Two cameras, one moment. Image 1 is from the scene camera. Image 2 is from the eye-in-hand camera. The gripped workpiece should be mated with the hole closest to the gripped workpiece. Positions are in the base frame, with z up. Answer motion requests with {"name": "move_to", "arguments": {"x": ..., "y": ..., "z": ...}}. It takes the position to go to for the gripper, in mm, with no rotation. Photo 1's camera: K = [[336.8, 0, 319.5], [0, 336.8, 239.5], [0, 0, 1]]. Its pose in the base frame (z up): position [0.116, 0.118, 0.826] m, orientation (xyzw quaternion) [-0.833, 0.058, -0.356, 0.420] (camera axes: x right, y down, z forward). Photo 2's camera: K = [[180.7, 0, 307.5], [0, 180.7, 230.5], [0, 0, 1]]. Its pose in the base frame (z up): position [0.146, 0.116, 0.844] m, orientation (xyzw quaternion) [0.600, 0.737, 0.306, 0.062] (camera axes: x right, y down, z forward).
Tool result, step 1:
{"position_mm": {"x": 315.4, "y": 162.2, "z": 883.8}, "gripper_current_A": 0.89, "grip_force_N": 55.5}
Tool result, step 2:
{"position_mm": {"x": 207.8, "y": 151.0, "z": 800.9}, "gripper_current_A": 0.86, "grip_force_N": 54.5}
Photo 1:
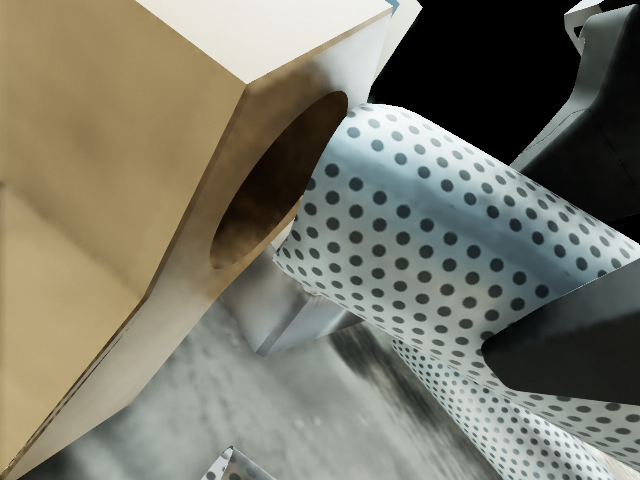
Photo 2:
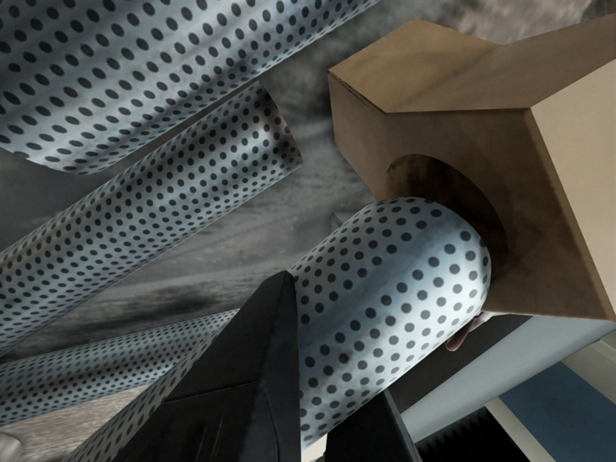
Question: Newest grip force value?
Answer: 54.5 N

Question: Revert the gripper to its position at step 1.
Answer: {"name": "move_to", "arguments": {"x": 315.4, "y": 162.2, "z": 883.8}}

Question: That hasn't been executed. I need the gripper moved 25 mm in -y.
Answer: {"name": "move_to", "arguments": {"x": 207.8, "y": 126.0, "z": 800.9}}
